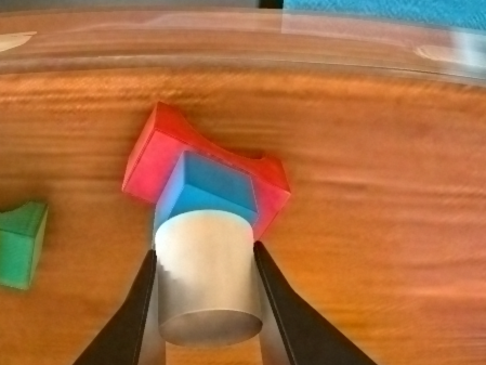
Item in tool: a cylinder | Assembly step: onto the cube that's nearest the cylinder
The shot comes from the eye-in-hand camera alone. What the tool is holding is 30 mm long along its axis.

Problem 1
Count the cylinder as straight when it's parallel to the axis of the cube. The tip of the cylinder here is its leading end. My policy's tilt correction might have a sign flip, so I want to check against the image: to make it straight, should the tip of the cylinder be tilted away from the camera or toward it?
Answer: The tip should be tilted away from the camera.
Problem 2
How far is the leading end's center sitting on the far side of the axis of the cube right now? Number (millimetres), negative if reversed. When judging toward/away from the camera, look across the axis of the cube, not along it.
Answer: -16.3
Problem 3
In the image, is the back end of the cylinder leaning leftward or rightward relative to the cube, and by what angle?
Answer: Rightward, 2°
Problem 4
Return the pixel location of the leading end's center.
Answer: (204, 235)
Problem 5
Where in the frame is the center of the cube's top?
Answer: (204, 232)
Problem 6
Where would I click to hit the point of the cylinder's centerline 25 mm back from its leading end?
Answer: (209, 314)
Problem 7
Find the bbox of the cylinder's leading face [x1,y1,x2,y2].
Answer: [155, 208, 252, 259]
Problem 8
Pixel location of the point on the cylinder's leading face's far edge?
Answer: (204, 258)
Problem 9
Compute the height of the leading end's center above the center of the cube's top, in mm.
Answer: 27.5 mm
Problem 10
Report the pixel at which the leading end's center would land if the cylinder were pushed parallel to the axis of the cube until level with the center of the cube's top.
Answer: (202, 191)
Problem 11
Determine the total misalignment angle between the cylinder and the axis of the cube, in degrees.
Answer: 26 degrees
